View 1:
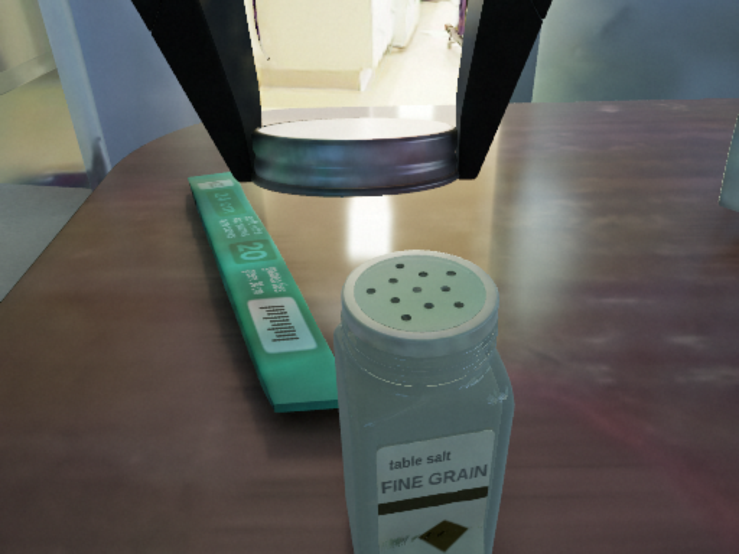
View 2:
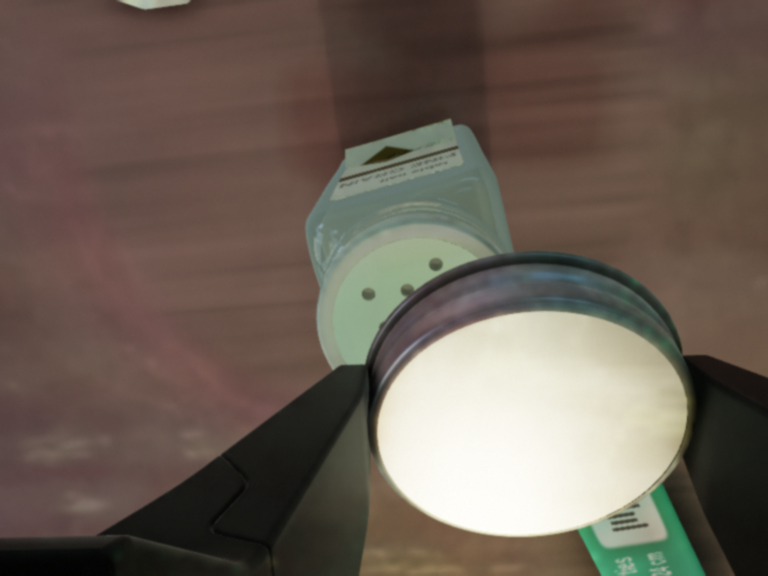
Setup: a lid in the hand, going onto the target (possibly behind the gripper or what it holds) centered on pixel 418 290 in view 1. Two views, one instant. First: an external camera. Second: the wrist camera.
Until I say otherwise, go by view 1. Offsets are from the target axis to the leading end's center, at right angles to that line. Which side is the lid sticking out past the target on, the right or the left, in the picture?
left
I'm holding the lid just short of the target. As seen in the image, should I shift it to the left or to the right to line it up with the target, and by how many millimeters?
To the right, 14.2 mm
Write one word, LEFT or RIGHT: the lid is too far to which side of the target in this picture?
LEFT
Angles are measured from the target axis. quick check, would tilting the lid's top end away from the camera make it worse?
yes
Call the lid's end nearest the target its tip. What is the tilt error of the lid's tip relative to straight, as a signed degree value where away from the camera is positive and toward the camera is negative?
-14°
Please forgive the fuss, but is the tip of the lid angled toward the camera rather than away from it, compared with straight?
Yes
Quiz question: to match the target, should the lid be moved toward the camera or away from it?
Away from it
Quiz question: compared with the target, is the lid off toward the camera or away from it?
Toward it
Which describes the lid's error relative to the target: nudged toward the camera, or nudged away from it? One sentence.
It's nudged toward the camera.
